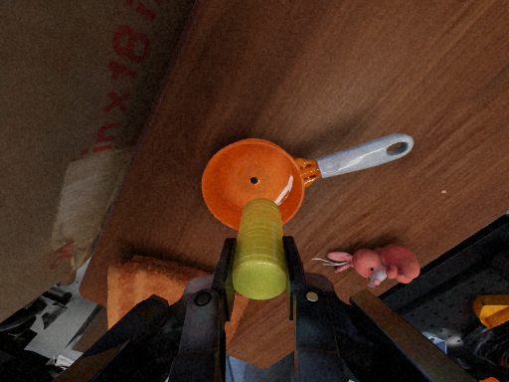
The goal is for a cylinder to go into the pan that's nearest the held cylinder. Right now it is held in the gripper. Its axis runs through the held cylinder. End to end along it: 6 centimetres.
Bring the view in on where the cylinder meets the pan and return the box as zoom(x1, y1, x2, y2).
zoom(170, 110, 380, 320)
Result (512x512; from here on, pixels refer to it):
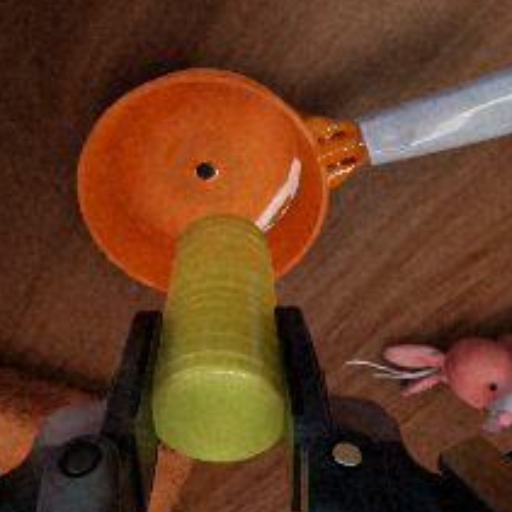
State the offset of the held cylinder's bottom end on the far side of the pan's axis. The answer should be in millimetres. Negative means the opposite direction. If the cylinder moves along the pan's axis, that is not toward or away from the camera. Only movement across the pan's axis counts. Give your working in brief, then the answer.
Leading end at [223, 253], pan at [201, 199]
Gap along the axis ≈ 28.2 mm
Pushed straight in, it lands at [224, 208]
Its miss has a component of 8.0 px further from the camera
Scale that way ≈ 2.46 px/mm
Offset = 8.0 / 2.46 = 3.3 mm
=> 3.3
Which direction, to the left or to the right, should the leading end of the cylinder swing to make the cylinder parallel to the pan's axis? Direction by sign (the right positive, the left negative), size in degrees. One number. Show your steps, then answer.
Leading end at [223, 253]
50 mm back along its center line: [218, 380]
If it were straight, that would be at [219, 378]
The difference has a component of 0.6 px to the left
At about 4.48 px/mm, that's 0.6 / 4.48 = 0.1 mm
Its tail end leans asin(0.1 / 50) = 0° that way
=> 0
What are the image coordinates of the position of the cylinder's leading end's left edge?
[175, 249]
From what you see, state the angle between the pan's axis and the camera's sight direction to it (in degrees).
28 degrees
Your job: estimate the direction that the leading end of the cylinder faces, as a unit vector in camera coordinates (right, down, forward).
[0.05, -0.47, 0.88]
